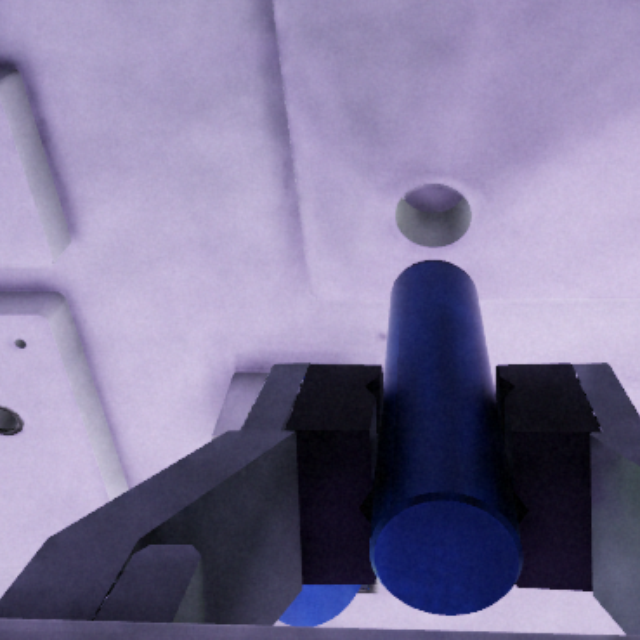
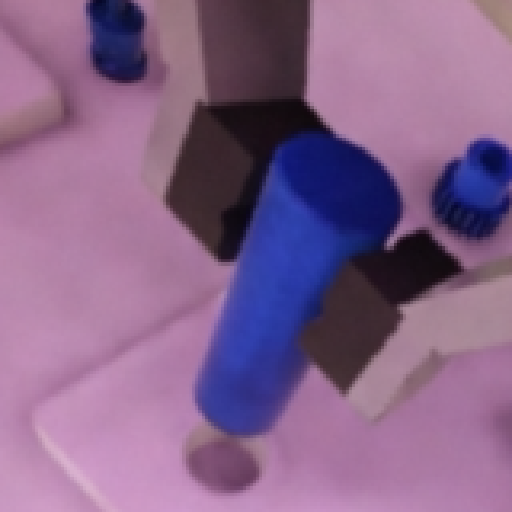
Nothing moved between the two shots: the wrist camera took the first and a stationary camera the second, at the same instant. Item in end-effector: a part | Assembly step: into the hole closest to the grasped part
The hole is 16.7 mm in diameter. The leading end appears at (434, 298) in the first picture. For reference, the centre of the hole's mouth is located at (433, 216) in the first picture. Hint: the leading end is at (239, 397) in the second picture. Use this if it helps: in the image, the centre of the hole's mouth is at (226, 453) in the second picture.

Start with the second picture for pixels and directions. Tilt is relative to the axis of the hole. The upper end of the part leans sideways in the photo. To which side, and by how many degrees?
Right, 7°
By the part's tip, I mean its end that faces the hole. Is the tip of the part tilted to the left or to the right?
The tip is tilted to the left.
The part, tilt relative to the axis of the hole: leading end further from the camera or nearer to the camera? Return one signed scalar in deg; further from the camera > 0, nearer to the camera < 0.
-8
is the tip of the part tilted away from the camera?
no
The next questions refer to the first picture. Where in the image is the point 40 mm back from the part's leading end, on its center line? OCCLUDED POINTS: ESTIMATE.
(441, 484)
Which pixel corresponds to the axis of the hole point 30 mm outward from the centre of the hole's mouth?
(435, 316)
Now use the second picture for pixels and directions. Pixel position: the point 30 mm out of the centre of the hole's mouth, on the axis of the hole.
(240, 389)
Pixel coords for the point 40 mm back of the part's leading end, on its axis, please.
(316, 235)
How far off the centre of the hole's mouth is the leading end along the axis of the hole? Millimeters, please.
26.0 mm
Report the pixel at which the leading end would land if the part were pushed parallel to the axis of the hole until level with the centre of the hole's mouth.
(228, 451)
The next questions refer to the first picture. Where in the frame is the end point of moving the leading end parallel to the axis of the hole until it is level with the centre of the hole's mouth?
(432, 214)
